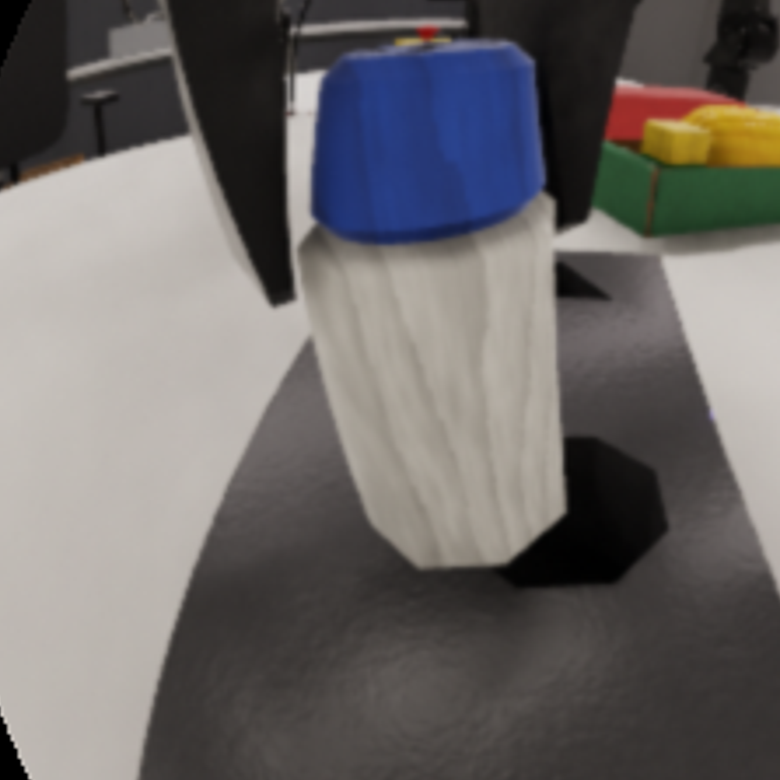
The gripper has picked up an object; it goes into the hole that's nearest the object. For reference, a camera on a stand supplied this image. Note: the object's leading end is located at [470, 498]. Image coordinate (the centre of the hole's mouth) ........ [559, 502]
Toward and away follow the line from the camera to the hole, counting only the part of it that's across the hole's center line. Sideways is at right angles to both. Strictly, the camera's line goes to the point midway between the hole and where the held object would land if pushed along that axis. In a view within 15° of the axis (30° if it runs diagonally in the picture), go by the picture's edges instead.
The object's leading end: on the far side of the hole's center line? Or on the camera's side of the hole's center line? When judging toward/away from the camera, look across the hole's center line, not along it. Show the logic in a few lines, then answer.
Bottom at [470, 498], hole at [559, 502]
Gap along the axis ≈ 8.6 mm
Pushed straight in, it lands at [480, 550]
Its miss has a component of 40.0 px towards the camera
Scale that way ≈ 5.77 px/mm
Offset = 40.0 / 5.77 = 6.9 mm
Final answer: Camera's side
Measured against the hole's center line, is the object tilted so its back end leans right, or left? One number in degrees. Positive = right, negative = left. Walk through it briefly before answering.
Bottom at [470, 498]
30 mm back along its center line: [429, 237]
If it were straight, that would be at [447, 235]
The difference has a component of 17.9 px left
At about 11.01 px/mm, that's 17.9 / 11.01 = 1.6 mm
Its back end leans asin(1.6 / 30) = 3° that way, so its bottom points right
Final answer: -3
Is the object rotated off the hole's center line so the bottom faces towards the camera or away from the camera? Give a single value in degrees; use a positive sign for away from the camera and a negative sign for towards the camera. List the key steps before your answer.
If it were straight, the object would be seen about 47° from end-on
It's seen about 47° from end-on
Its back end leans 47 - 47 = 0°
Final answer: 0
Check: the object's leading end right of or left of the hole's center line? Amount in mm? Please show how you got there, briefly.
Bottom at [470, 498], hole at [559, 502]
Gap along the axis ≈ 8.6 mm
Pushed straight in, it lands at [480, 550]
Its miss has a component of 84.6 px left
Scale that way ≈ 7.71 px/mm
Offset = 84.6 / 7.71 = 11.0 mm
Final answer: Left, 11.0 mm
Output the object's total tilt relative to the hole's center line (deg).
3°
